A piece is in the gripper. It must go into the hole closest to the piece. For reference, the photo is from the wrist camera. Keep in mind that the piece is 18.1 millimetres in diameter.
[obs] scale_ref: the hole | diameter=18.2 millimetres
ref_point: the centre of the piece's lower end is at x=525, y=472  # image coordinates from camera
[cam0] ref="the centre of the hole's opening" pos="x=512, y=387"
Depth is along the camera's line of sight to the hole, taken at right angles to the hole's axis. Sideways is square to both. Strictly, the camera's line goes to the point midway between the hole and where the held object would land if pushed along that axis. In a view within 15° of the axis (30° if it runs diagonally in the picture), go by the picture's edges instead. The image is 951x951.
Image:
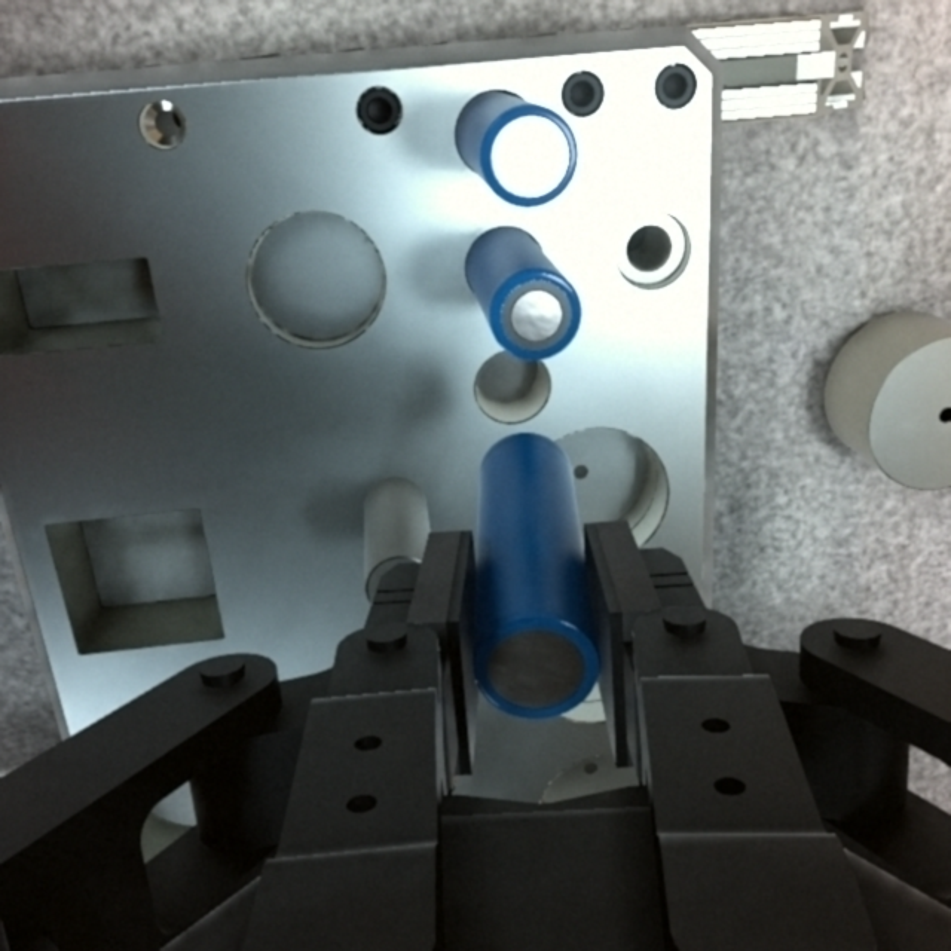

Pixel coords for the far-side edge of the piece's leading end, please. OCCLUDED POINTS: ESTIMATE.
x=541, y=510

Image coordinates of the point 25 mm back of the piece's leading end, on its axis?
x=528, y=535

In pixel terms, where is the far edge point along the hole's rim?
x=526, y=419

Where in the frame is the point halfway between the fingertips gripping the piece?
x=532, y=600

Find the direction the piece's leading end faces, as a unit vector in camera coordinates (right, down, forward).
[0.02, -0.44, 0.90]

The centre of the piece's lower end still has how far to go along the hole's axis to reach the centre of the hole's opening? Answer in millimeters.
55 mm

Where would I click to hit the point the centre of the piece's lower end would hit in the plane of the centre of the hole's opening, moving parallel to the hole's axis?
x=491, y=388

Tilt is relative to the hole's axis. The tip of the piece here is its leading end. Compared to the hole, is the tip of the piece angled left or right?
Right.

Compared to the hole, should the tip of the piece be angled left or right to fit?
Left.

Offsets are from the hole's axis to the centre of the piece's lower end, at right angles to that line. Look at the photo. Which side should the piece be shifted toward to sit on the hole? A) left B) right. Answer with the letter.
B

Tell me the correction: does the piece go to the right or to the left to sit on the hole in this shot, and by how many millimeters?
To the right, 5 millimeters

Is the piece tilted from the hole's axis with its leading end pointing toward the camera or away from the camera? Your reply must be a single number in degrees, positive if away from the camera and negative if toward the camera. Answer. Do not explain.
-0.5
